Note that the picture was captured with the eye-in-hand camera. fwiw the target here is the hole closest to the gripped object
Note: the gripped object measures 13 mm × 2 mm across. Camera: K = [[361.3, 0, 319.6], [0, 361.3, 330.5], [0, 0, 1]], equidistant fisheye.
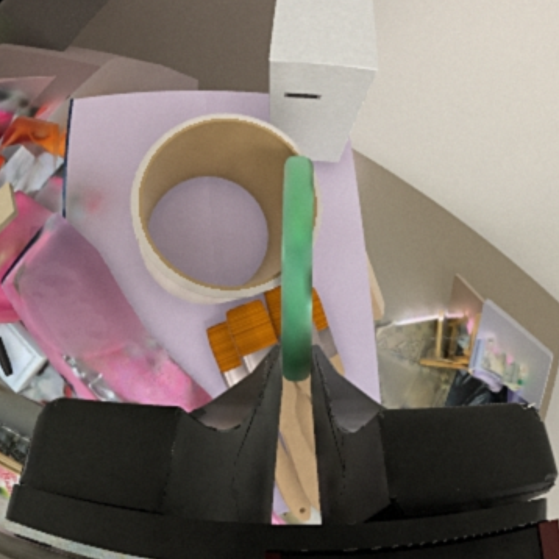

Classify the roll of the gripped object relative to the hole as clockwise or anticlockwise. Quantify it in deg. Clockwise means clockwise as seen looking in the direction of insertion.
4 degrees clockwise

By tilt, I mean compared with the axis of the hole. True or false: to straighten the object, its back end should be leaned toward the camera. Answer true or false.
true

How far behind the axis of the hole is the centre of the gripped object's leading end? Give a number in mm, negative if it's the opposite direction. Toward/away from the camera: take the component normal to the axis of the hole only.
-0.1

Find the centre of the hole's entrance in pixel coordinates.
(302, 95)

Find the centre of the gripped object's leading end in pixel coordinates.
(299, 156)

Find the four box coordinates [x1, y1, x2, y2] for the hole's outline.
[287, 93, 317, 98]

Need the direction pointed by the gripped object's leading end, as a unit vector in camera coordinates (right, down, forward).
[0.01, -1.00, -0.06]

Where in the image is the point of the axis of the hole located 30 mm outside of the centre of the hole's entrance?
(300, 148)

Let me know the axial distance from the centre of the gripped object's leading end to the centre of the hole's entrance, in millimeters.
34.3

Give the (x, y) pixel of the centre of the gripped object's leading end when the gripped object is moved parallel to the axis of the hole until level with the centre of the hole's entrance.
(301, 95)
